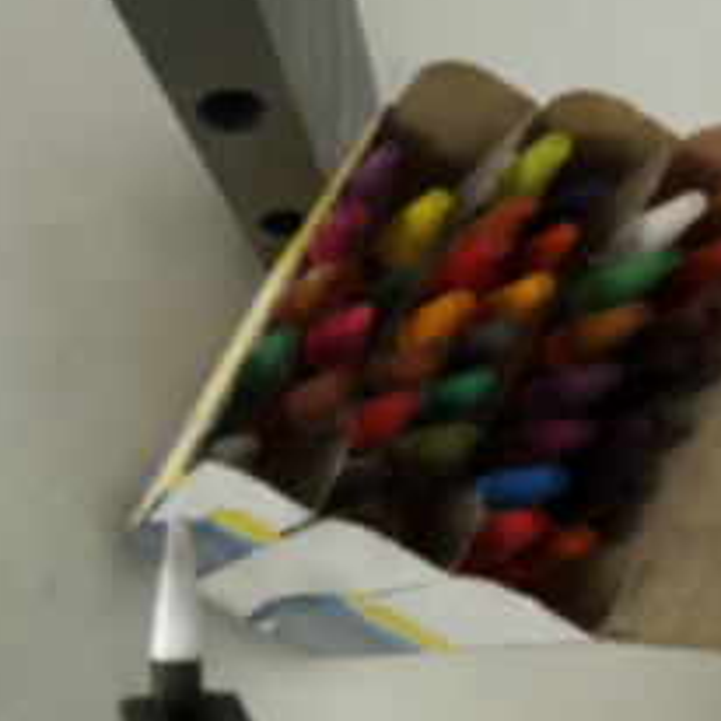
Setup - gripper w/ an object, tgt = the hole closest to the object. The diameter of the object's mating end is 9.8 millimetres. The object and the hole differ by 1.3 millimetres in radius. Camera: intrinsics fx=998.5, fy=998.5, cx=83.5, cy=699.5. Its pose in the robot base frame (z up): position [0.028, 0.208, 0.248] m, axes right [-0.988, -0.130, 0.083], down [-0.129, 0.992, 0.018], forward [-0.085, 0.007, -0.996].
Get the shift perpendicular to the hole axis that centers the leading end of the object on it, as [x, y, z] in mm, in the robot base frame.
[-0.9, 0.0, -5.0]

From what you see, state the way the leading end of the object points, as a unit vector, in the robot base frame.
[0.14, -0.98, 0.12]

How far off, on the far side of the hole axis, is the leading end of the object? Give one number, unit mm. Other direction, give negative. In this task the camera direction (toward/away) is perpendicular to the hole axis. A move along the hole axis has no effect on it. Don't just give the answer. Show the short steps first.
Leading end at x=179, y=514, hole at x=232, y=111
Gap along the axis ≈ 72.5 mm
Pushed straight in, it lands at x=234, y=94
Its miss has a component of 17.7 px nearer to the camera
Scale that way ≈ 3.47 px/mm
Offset = 17.7 / 3.47 = 5.1 mm
Answer: -5.1

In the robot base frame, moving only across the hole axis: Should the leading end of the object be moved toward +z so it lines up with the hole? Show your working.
Move to the right ≈ 0.1 mm, along [-0.99, 0.00, 0.15]
Move further from the camera ≈ 5.1 mm, along [-0.15, 0.00, -0.99]
z: 0.1 × 0.15 + 5.1 × -0.99 = -5.0 mm
Answer: No

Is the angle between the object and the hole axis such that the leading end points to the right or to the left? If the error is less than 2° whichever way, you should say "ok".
Left

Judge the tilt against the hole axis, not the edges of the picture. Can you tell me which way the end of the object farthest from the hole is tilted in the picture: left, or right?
Right

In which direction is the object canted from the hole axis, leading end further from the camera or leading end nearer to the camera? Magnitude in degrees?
Nearer, 8°

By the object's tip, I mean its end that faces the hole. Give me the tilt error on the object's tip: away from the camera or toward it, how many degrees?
Toward the camera, 8°

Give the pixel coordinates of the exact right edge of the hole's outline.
x=268, y=114

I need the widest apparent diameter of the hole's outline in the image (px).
71 px

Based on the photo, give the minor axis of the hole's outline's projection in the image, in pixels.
42 px

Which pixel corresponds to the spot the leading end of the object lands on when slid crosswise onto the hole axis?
x=178, y=520
